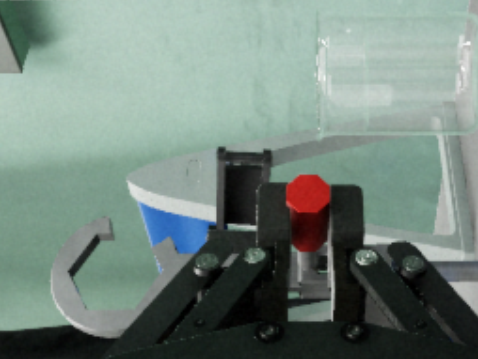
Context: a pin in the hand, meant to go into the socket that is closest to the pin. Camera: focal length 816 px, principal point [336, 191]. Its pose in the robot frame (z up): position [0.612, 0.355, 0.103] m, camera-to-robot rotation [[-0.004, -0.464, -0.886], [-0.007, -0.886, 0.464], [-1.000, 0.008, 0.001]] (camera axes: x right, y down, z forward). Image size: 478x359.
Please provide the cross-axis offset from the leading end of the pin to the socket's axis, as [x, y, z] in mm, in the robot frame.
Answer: [-0.1, 1.9, -4.6]
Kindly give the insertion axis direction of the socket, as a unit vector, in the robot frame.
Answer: [-1.00, 0.00, 0.03]
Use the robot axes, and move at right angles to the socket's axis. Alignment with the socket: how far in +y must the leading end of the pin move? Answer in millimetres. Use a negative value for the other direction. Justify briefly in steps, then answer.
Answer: Move right ≈ 4.6 mm, along [-0.03, 0.00, -1.00]
Move away from the camera ≈ 1.9 mm, along [0.00, 1.00, 0.00]
y: 4.6 × 0.0 + 1.9 × 1.0 = 1.9 mm
Answer: 1.9
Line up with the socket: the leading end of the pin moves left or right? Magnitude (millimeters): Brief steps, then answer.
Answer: Leading end at [307, 267], socket at [323, 262]
Gap along the axis ≈ 1.4 mm
Pushed straight in, it lands at [307, 269]
Its miss has a component of 16.5 px left
Scale that way ≈ 3.62 px/mm
Offset = 16.5 / 3.62 = 4.6 mm
Answer: right, 4.6 mm
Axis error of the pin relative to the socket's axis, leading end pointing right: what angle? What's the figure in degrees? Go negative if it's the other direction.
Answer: -1
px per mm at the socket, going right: 3.6
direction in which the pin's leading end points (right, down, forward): [-0.04, 0.47, 0.88]
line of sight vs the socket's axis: 23 degrees
